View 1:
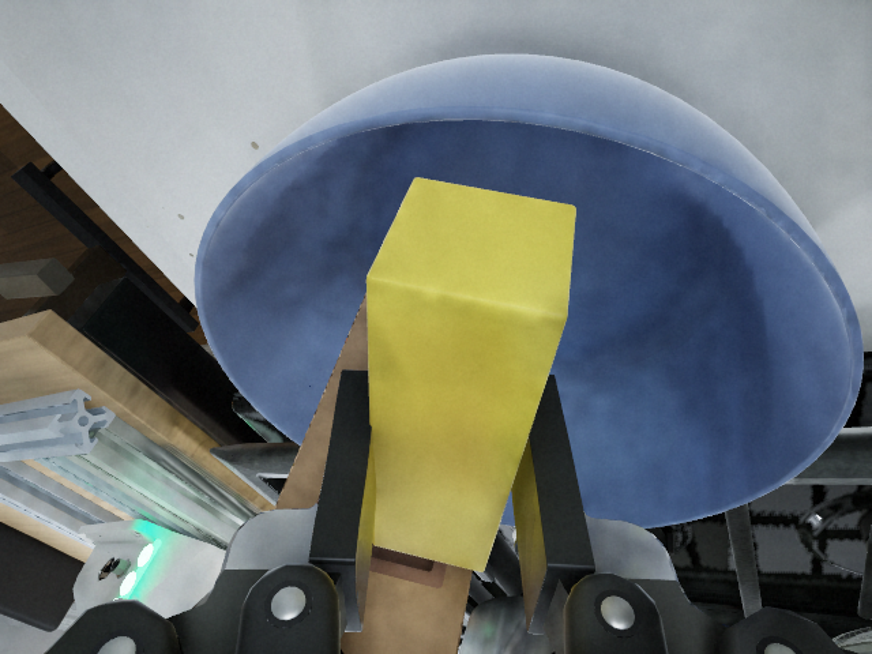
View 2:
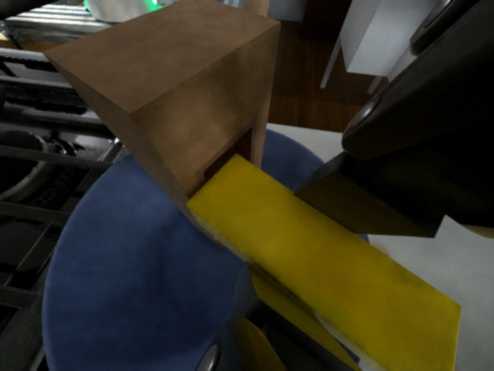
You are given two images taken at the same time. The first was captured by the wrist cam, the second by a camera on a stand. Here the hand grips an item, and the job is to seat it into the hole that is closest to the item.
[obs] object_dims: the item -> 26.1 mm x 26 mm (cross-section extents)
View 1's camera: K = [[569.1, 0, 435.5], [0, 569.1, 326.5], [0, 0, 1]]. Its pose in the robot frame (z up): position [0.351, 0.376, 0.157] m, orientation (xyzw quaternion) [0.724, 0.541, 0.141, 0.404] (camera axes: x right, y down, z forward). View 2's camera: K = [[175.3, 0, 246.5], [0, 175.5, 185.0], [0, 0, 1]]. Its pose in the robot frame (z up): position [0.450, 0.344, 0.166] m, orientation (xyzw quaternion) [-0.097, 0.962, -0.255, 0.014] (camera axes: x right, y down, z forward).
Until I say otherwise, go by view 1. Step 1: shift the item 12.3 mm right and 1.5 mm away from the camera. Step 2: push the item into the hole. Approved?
Not yet. That move goes the wrong way. Swing the item's back end 5° toward the camera, pivoting on its leading end. Move the item 12.3 mm left and 1.5 mm away from the camera. Then push it straight in.

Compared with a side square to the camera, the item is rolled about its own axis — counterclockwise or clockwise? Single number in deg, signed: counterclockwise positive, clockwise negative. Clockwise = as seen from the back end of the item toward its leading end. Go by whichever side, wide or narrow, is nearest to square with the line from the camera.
-4

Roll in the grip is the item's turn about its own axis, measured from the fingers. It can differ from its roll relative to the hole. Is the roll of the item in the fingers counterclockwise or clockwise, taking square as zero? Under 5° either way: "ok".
Clockwise
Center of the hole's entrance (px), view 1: (389, 500)
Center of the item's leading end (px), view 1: (439, 507)
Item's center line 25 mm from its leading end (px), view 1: (448, 451)
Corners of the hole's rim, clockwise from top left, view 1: (352, 438), (456, 462), (431, 572), (314, 542)
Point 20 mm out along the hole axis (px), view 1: (388, 463)
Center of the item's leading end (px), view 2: (215, 191)
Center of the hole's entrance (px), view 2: (232, 168)
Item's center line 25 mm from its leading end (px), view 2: (265, 229)
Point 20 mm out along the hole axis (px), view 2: (270, 193)
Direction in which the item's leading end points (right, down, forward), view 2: [-0.80, -0.57, 0.21]
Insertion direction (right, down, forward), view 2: [-0.79, -0.54, 0.28]
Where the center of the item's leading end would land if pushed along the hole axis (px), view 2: (212, 189)
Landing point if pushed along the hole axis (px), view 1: (439, 510)

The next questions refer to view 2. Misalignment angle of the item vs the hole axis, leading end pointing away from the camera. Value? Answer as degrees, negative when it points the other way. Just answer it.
-5

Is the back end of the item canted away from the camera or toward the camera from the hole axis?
Away

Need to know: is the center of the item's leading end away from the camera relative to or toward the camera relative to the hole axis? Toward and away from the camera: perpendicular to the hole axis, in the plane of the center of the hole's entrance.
Toward

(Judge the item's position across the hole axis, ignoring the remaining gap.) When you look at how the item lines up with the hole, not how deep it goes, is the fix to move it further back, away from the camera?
Yes
